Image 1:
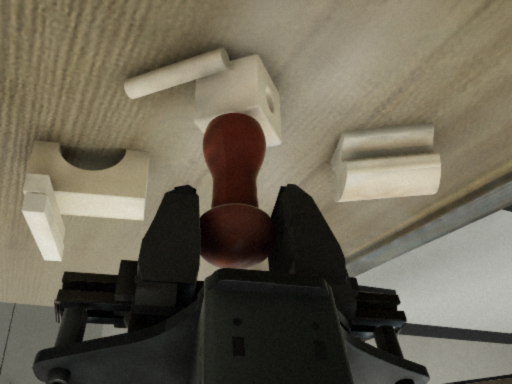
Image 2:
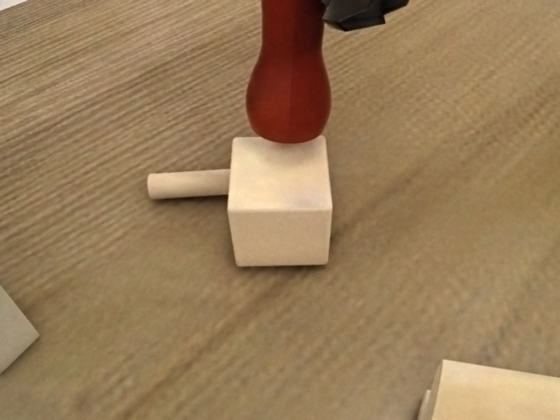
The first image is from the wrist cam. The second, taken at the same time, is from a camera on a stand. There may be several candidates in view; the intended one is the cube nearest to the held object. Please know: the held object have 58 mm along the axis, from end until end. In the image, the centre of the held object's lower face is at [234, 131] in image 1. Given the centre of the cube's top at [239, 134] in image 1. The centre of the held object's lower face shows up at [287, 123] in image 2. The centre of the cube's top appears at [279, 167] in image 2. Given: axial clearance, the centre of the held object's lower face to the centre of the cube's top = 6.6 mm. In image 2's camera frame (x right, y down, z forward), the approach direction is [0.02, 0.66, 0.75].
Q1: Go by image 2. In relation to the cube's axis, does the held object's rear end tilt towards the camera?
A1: no
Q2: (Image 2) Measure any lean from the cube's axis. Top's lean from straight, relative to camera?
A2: 7° away from the camera.
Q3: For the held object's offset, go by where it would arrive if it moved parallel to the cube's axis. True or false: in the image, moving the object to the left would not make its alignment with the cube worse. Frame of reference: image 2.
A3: True
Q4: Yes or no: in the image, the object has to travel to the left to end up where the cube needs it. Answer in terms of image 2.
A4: Yes
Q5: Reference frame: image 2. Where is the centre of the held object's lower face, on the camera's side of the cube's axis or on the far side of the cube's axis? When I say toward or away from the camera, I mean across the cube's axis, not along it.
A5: far side
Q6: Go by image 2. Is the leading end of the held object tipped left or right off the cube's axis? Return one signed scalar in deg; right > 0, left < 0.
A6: -4
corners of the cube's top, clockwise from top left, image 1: [192, 123], [258, 107], [282, 145], [222, 158]
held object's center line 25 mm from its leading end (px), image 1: [234, 182]
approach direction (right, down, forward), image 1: [-0.01, -0.89, 0.46]
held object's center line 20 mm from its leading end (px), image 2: [291, 59]
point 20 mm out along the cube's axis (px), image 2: [277, 112]
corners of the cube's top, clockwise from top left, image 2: [232, 135], [325, 133], [333, 205], [226, 207]
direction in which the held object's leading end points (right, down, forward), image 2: [-0.04, 0.75, 0.66]
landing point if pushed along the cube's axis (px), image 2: [287, 140]
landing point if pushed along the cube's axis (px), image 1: [234, 118]
